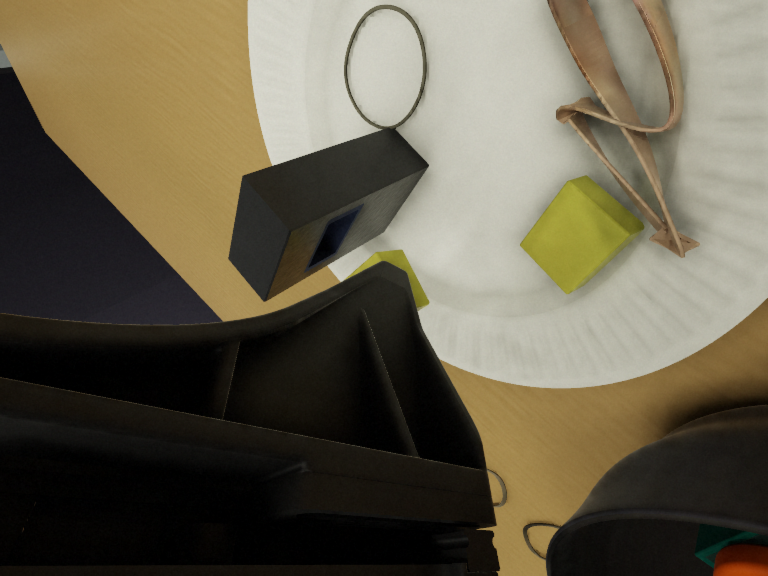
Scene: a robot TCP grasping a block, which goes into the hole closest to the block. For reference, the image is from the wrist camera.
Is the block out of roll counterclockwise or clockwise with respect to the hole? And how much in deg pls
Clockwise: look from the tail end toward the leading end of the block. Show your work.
Across its leading end, its midline runs from (345,286) to (389,249)
Matched to the hole, that would run from (352,285) to (383,250)
So it's rolled about 13° clockwise
Answer: 13° clockwise
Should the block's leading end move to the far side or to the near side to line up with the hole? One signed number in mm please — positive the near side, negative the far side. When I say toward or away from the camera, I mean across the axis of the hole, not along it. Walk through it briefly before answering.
Leading end at (366,269), hole at (332,240)
Gap along the axis ≈ 19.4 mm
Pushed straight in, it lands at (336,235)
Its miss has a component of 1.2 px to the near side
Scale that way ≈ 0.72 px/mm
Offset = 1.2 / 0.72 = 1.7 mm
Answer: -1.7
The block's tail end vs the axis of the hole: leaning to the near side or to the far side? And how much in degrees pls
6° to the near side
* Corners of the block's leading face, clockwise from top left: (331,289), (375,251), (402,248), (358,284)
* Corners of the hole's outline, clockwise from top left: (329,224), (359,209), (335,252), (307,268)
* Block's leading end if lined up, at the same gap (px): (362,274)
